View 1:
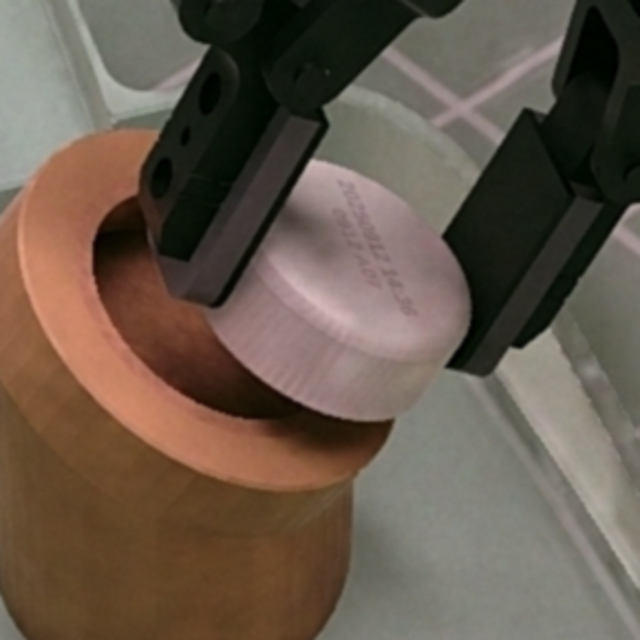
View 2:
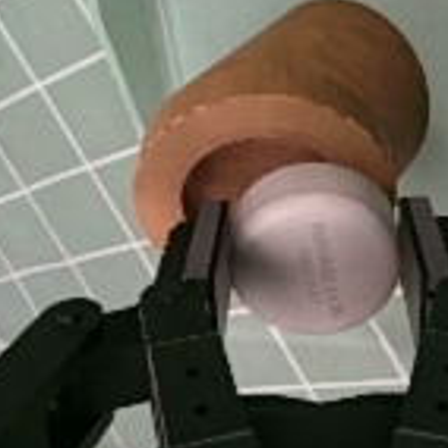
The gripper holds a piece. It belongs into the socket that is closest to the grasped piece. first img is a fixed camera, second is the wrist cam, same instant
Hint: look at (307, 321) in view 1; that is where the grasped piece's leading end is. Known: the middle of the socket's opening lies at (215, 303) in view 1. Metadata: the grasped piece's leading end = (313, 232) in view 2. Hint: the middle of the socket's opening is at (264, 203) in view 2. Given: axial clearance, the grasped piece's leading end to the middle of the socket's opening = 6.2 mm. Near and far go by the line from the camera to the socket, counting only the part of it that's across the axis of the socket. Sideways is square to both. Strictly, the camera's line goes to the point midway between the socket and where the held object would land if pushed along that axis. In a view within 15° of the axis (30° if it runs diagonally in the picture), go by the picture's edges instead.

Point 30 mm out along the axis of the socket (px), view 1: (317, 186)
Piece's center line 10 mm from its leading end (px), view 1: (340, 276)
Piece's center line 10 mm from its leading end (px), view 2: (314, 256)
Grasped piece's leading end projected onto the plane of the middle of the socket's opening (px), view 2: (312, 215)
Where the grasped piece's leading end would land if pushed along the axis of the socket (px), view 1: (287, 344)
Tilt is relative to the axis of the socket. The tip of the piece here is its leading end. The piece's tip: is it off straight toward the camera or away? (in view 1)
Toward, by 6°.
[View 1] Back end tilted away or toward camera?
away
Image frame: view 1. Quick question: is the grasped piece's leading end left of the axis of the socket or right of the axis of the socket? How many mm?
12.4 mm right
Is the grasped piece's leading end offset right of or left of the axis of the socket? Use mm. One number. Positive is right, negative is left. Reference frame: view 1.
12.4
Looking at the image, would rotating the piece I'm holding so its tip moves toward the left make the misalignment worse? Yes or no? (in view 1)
No
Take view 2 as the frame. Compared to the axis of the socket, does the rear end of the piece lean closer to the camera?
Yes
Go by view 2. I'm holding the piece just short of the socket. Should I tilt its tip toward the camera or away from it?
Toward the camera.
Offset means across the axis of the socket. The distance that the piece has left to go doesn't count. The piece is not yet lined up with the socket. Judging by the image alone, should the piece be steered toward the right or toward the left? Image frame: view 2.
Toward the left
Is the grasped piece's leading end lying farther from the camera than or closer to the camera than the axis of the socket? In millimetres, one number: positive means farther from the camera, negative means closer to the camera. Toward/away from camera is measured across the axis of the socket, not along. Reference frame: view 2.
4.2
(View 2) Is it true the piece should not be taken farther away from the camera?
Yes
